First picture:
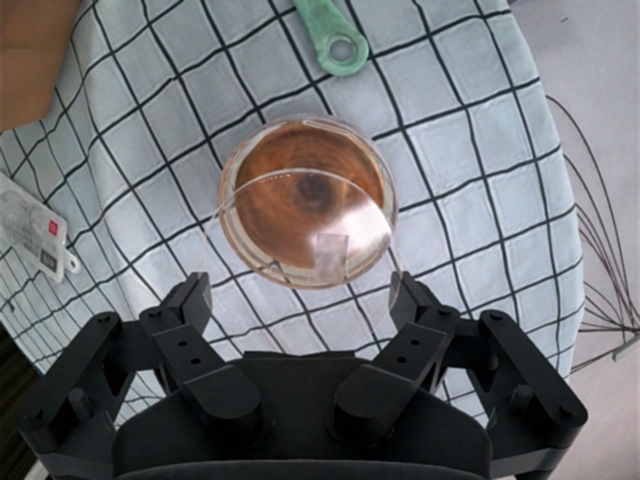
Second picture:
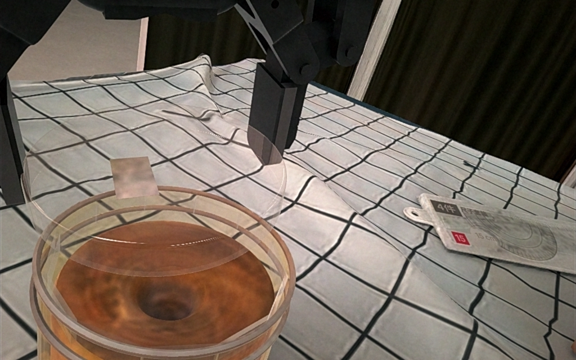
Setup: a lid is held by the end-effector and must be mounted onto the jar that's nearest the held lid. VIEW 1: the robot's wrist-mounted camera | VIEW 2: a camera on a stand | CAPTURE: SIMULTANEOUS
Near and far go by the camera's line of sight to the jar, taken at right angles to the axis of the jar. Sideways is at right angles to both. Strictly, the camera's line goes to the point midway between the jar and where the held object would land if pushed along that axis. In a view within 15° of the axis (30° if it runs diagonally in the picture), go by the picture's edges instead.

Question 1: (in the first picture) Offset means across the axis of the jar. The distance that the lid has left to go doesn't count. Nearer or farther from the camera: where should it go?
nearer

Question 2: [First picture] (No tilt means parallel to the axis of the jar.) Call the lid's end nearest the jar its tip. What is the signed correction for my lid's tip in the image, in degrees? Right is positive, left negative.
7°

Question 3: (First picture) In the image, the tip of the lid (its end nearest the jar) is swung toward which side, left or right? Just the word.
left

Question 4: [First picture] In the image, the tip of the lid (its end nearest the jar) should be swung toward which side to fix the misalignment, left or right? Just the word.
right

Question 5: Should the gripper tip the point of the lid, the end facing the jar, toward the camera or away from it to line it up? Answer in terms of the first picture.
Toward the camera

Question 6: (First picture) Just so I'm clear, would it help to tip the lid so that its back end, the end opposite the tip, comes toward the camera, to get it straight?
No

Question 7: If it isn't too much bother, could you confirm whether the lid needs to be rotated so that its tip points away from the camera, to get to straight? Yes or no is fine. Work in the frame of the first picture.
No
